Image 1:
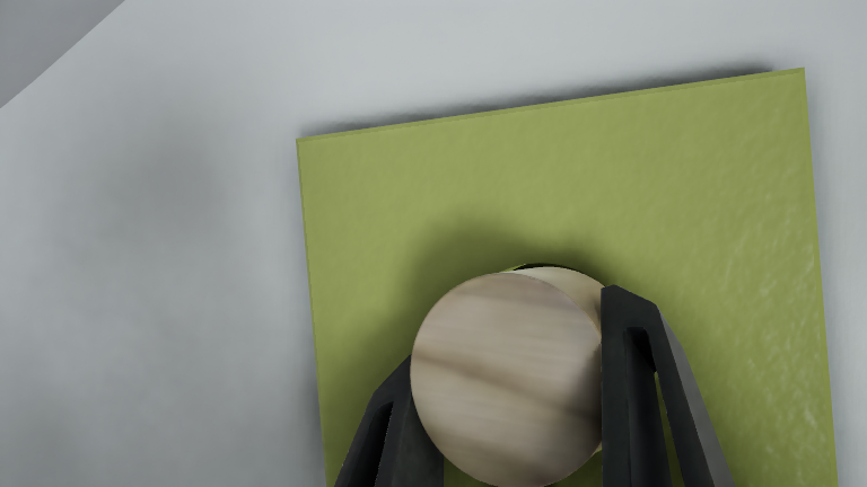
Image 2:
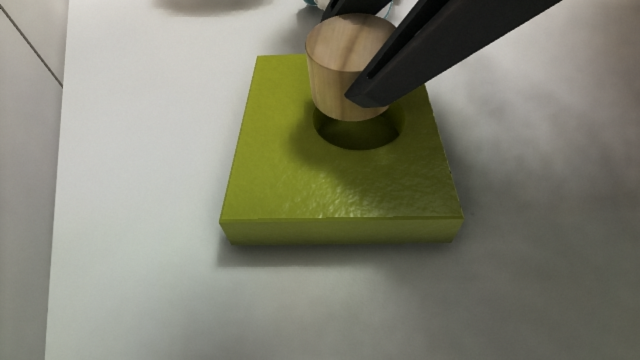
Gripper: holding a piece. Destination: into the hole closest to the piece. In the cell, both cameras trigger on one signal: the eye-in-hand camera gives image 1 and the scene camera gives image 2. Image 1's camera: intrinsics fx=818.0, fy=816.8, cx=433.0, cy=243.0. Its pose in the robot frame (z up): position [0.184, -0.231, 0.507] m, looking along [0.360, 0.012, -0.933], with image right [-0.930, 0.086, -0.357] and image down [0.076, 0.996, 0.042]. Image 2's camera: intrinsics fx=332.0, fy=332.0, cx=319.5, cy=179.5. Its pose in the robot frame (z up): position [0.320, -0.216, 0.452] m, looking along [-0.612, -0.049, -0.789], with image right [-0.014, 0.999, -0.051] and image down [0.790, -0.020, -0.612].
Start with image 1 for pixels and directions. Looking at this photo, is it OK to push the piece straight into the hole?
Not yet. Tilt the piece's tail end 4.6° to the right, pivoting on its leading end. Shift the piece 3.6 mm to the left and 2.5 mm toward the bottom of the picture. Then guide it straight in.
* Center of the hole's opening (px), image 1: (542, 363)
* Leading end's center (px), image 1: (550, 359)
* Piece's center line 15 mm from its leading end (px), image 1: (520, 374)
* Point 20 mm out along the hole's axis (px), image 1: (512, 386)
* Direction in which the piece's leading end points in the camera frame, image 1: [0.43, -0.02, 0.90]
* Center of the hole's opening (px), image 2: (358, 116)
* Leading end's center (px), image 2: (353, 91)
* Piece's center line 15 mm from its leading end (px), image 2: (353, 57)
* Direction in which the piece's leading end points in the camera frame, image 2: [0.08, 0.55, 0.83]
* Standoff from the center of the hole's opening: 9.2 mm
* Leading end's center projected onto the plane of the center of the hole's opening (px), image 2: (352, 110)
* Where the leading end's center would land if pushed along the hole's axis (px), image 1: (562, 350)
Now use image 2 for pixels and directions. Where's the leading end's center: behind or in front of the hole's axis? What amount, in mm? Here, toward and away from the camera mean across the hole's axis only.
3.6 mm behind
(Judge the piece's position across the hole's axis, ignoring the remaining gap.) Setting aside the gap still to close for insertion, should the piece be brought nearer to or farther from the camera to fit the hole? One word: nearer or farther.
nearer
